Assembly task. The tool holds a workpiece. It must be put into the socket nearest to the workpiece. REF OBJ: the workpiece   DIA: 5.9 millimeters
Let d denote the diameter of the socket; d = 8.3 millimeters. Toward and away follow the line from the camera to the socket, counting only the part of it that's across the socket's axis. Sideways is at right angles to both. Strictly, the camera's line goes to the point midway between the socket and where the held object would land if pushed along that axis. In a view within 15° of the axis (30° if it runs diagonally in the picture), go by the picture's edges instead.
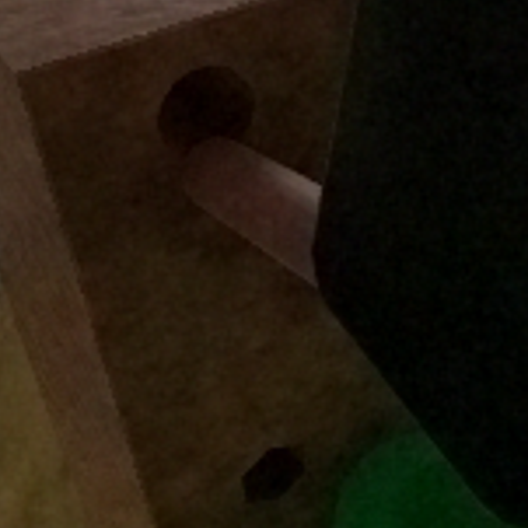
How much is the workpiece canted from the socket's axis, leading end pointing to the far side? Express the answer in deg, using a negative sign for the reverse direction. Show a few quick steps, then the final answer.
If it were straight, the workpiece would be seen about 39° from end-on
It's seen about 25° from end-on
Its tail end leans 39 - 25 = 14° to the near side, so its leading end points to the far side
Answer: 14
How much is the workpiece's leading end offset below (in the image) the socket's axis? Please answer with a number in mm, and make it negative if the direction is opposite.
3.0
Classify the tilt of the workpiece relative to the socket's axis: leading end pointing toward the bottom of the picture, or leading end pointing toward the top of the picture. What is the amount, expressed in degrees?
7° down
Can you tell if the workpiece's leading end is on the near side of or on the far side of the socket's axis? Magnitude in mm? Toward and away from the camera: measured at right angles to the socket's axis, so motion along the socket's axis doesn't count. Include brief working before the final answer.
Leading end at (210, 168), socket at (207, 112)
Gap along the axis ≈ 1.3 mm
Pushed straight in, it lands at (203, 161)
Its miss has a component of 32.8 px to the far side
Scale that way ≈ 9.96 px/mm
Offset = 32.8 / 9.96 = 3.3 mm
Answer: 3.3 mm to the far side
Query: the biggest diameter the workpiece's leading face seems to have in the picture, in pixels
72
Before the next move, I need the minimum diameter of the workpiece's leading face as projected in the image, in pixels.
66
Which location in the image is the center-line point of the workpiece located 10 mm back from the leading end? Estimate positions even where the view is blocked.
(260, 198)
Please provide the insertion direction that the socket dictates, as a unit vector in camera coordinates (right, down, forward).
[-0.62, -0.49, 0.62]
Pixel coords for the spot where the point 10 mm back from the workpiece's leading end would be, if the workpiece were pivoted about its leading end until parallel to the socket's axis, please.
(269, 229)
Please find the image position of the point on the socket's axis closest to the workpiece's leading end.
(215, 120)
